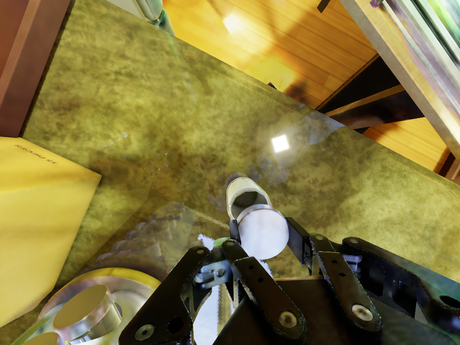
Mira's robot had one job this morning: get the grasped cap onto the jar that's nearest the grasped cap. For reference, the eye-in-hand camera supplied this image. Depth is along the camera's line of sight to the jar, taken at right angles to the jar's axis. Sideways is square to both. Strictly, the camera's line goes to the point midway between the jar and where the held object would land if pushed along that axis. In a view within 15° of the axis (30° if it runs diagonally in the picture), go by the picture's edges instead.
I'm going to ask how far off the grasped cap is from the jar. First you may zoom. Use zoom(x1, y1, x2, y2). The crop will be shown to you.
zoom(200, 180, 310, 290)
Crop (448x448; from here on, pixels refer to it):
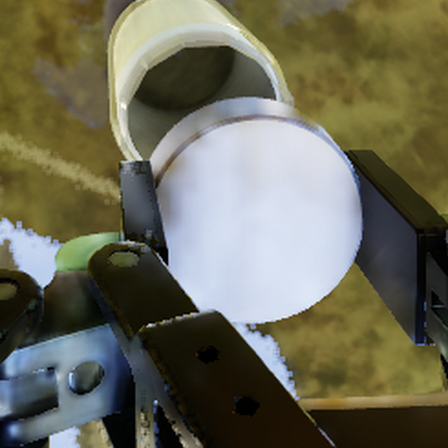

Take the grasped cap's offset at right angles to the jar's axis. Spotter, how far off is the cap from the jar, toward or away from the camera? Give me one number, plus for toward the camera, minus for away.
-17.0 mm
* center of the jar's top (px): (207, 125)
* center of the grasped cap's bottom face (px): (244, 196)
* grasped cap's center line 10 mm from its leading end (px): (253, 215)
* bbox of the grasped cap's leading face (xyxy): [141, 96, 346, 293]
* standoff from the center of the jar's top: 2.5 mm
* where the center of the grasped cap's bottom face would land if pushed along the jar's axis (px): (242, 191)
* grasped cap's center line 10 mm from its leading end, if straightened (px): (254, 216)
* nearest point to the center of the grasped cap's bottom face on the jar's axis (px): (209, 129)
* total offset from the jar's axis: 17.0 mm
